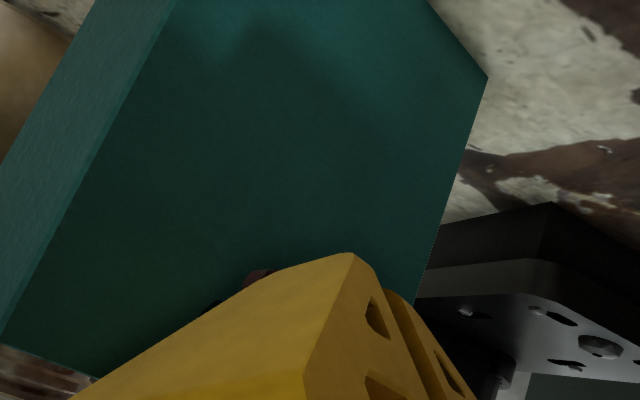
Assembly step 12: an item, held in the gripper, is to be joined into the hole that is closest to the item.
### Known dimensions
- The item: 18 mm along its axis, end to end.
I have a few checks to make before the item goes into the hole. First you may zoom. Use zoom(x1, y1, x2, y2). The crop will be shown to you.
zoom(100, 150, 340, 390)
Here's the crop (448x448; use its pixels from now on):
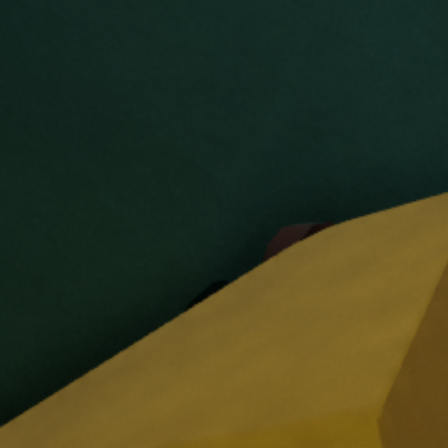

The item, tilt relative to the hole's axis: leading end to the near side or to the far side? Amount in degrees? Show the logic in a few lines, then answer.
Leading end at (297, 278)
10 mm back along its center line: (403, 275)
If it were straight, that would be at (388, 297)
The difference has a component of 11.9 px to the far side
At about 10.06 px/mm, that's 11.9 / 10.06 = 1.2 mm
Its rear end leans asin(1.2 / 10) = 7° that way, so its leading end points to the near side
So: near side, 7°

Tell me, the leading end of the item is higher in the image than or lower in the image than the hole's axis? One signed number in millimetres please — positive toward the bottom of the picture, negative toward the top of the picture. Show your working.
Leading end at (297, 278), hole at (227, 342)
Gap along the axis ≈ 5.9 mm
Pushed straight in, it lands at (250, 268)
Its miss has a component of 76.4 px toward the top of the picture
Scale that way ≈ 12.95 px/mm
Offset = 76.4 / 12.95 = 5.9 mm
So: -5.9

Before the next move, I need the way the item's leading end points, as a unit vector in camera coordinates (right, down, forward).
[-0.80, 0.11, 0.59]
